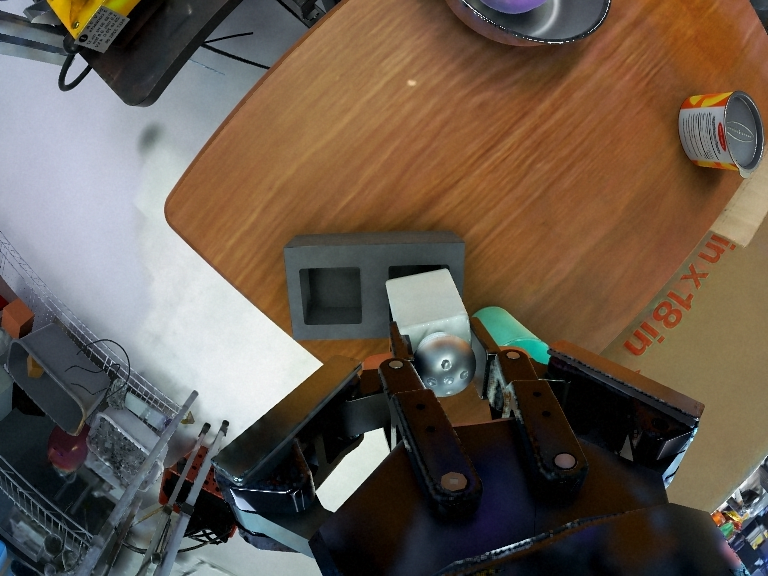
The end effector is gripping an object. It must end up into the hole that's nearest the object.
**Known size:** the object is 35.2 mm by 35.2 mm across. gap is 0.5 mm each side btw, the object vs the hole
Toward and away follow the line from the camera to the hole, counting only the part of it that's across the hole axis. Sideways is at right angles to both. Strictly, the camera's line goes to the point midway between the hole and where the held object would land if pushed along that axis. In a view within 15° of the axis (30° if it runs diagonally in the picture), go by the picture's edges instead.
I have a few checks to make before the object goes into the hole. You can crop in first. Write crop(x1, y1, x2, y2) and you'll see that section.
crop(290, 220, 500, 430)
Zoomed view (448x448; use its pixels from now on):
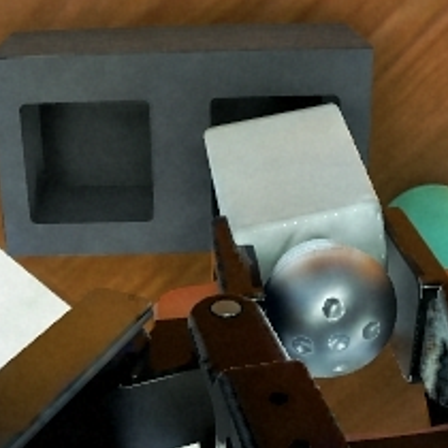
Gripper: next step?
Turn the object 10 degrees clockwise, as seen from its rear end. Then guide it straight in.
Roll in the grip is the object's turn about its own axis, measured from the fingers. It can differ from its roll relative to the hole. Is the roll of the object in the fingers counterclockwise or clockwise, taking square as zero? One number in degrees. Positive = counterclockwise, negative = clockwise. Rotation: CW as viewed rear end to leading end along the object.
10
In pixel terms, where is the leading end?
(281, 177)
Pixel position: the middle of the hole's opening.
(275, 158)
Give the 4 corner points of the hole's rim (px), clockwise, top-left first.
(209, 97), (340, 94), (336, 215), (211, 219)
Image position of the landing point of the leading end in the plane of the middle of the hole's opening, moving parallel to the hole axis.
(274, 157)
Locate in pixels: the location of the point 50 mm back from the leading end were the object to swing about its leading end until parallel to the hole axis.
(311, 264)
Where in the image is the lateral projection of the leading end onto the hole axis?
(282, 178)
